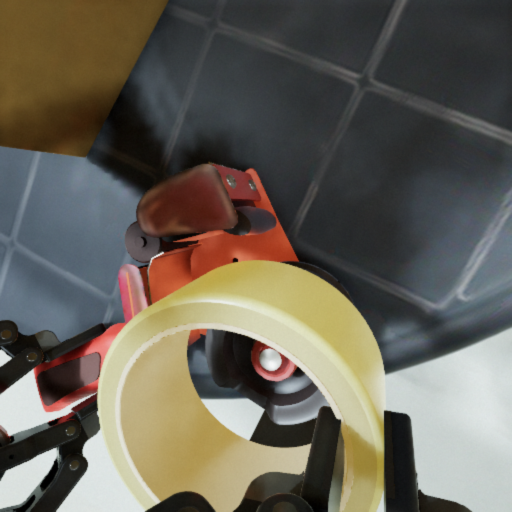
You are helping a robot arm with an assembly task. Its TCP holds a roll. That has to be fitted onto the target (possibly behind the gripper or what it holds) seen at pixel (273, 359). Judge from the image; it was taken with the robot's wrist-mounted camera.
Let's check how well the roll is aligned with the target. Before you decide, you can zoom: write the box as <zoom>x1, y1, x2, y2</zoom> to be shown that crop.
<zoom>160, 202, 470, 512</zoom>
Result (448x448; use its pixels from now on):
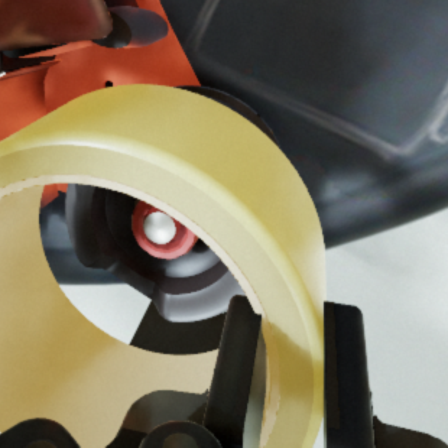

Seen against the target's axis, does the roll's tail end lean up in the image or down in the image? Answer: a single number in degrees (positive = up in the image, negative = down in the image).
-5

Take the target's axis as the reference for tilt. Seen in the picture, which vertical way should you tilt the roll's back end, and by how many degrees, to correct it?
Up, 5°

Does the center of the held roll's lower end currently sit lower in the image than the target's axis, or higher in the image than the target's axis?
Higher

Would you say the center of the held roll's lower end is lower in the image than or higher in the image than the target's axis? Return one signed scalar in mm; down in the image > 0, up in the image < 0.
-3.3

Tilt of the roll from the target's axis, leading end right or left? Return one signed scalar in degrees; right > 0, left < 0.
2

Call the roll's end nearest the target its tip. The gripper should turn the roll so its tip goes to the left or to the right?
So the tip goes to the left.
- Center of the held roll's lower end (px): (153, 241)
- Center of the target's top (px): (163, 228)
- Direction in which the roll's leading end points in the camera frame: [0.30, -0.20, 0.93]
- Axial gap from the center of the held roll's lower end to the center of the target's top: 18.6 mm
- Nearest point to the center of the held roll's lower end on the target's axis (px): (149, 251)
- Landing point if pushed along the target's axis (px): (167, 219)
